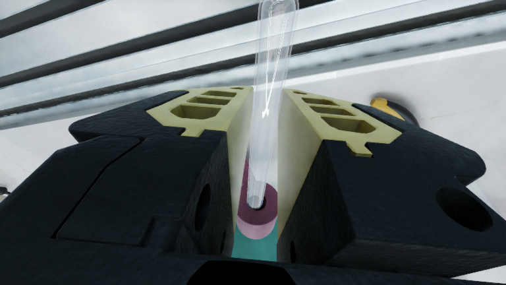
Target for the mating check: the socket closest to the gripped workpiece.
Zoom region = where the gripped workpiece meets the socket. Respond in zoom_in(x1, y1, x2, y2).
zoom_in(200, 140, 300, 240)
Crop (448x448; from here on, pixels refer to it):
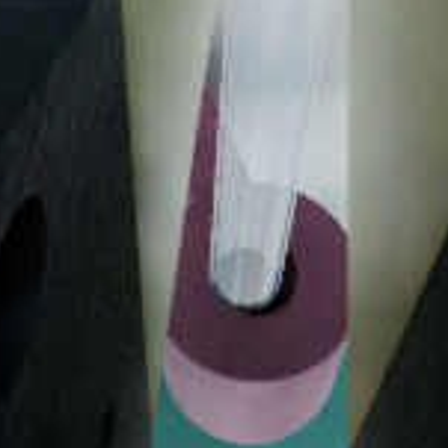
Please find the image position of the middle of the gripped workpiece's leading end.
(245, 276)
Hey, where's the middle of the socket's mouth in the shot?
(256, 274)
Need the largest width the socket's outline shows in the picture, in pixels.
83
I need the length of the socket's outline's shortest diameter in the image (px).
79
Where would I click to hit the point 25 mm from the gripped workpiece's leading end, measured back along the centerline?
(253, 212)
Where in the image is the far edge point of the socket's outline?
(259, 235)
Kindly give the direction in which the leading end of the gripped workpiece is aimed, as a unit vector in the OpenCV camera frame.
[-0.05, 0.67, 0.74]
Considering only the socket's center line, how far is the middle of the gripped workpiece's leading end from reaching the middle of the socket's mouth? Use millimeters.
2.0 mm
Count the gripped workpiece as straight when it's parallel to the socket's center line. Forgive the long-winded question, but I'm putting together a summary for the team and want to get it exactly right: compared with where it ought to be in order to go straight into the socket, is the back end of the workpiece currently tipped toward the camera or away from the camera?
Away
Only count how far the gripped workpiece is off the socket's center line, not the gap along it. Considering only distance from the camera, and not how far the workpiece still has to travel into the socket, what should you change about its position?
Move it farther from the camera
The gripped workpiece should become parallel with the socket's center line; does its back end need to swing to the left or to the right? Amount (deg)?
2° left
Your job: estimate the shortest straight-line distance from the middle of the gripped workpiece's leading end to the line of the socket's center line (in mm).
2.6
